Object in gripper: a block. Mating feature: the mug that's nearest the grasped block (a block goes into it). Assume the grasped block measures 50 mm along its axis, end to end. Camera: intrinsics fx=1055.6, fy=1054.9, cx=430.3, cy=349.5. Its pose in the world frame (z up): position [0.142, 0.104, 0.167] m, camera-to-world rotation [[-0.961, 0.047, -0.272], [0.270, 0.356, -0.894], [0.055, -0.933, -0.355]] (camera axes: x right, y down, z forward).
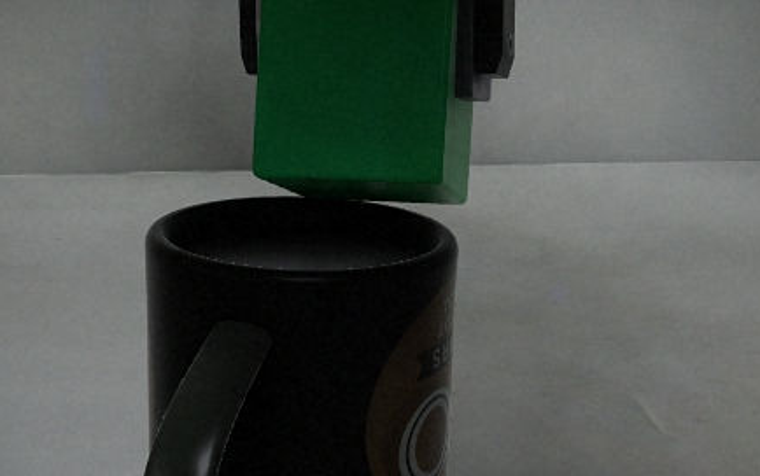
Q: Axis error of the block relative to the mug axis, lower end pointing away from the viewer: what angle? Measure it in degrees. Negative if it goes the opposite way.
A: -19
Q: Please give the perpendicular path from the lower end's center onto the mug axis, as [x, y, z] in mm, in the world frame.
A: [15.5, -8.2, 0.0]
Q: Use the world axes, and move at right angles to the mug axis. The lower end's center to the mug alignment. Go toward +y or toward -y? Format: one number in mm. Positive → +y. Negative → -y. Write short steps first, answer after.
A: Move to the right ≈ -16.8 mm, along [-0.98, 0.19, 0.00]
Move away from the viewer ≈ 5.1 mm, along [-0.19, -0.98, 0.00]
y: -16.8 × 0.19 + 5.1 × -0.98 = -8.2 mm
Answer: -8.2
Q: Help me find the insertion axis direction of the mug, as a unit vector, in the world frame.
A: [0.00, 0.00, -1.00]
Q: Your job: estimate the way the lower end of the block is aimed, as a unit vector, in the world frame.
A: [0.09, 0.31, -0.95]
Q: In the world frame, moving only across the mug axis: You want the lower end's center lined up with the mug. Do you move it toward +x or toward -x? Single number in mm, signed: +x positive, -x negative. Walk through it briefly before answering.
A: Move to the right ≈ -16.8 mm, along [-0.98, 0.19, 0.00]
Move away from the viewer ≈ 5.1 mm, along [-0.19, -0.98, 0.00]
x: -16.8 × -0.98 + 5.1 × -0.19 = 15.5 mm
Answer: +15.5
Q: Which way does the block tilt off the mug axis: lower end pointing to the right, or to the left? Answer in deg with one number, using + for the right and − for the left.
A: -2
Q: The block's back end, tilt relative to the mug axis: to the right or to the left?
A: right
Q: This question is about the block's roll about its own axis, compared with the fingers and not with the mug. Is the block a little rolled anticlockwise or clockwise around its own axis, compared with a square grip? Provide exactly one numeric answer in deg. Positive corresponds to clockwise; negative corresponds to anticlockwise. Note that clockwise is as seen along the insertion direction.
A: -6
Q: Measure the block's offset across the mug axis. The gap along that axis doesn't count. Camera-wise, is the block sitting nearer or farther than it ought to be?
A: nearer
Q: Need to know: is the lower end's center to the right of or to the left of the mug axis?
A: right
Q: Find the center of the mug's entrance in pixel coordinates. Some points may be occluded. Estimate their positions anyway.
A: x=304, y=229
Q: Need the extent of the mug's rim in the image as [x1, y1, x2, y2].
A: [162, 197, 442, 268]
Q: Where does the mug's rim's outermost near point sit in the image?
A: x=299, y=268
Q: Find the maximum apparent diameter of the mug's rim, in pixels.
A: 280 px
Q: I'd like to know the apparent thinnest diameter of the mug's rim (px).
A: 70 px
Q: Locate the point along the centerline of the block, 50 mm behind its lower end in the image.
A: x=376, y=8
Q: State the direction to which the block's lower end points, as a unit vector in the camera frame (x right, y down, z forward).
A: [-0.06, 1.00, 0.04]
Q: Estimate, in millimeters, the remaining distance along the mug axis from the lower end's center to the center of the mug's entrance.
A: 12.3 mm
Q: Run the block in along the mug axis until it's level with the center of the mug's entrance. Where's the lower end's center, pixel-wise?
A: x=364, y=235
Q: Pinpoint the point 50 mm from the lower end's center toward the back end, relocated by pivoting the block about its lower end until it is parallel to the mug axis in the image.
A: x=372, y=1
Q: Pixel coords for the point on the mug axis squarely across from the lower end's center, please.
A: x=305, y=185
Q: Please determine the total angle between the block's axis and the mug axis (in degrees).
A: 19°
